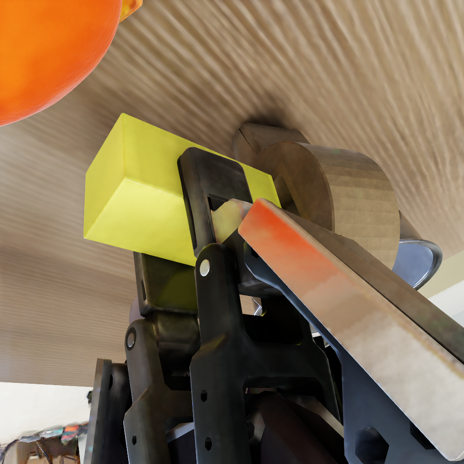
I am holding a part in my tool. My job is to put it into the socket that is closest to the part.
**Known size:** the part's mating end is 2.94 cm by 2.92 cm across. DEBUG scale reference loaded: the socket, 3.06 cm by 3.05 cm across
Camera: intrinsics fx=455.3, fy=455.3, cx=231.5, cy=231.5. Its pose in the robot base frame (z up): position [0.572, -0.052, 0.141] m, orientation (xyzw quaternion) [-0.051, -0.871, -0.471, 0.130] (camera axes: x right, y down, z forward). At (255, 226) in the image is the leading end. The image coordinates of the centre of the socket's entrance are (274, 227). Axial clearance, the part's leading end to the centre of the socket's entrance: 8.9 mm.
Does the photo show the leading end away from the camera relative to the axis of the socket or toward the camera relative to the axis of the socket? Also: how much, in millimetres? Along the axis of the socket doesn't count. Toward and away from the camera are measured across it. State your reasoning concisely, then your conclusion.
Leading end at (255, 226), socket at (274, 227)
Gap along the axis ≈ 8.9 mm
Pushed straight in, it lands at (275, 227)
Its miss has a component of 0.9 px toward the camera
Scale that way ≈ 1.5 px/mm
Offset = 0.9 / 1.5 = 0.6 mm
Answer: 0.6 mm toward

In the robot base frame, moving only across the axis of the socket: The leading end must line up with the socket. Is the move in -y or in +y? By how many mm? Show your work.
Move down in the image ≈ 0.2 mm, along [0.24, 0.56, 0.79]
Move away from the camera ≈ 0.6 mm, along [0.31, 0.73, -0.61]
y: 0.2 × 0.56 + 0.6 × 0.73 = 0.6 mm
Answer: 0.6 mm +y

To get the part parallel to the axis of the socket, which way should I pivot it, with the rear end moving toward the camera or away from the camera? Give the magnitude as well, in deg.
4° away

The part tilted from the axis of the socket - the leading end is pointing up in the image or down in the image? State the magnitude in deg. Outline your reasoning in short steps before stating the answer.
Leading end at (255, 226)
50 mm back along its center line: (132, 185)
If it were straight, that would be at (123, 222)
The difference has a component of 36.1 px up in the image
At about 3.17 px/mm, that's 36.1 / 3.17 = 11.4 mm
Its rear end leans asin(11.4 / 50) = 13° that way, so its leading end points down in the image
Answer: 13° down

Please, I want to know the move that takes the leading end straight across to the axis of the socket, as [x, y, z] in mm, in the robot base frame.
[0.2, 0.6, -0.2]

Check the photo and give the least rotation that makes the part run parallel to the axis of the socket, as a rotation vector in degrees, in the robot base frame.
[-3, -7, 11]

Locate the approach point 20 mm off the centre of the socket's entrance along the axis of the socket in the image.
(228, 226)

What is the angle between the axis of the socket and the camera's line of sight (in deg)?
55

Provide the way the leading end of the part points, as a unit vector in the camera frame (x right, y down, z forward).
[0.80, 0.25, 0.54]
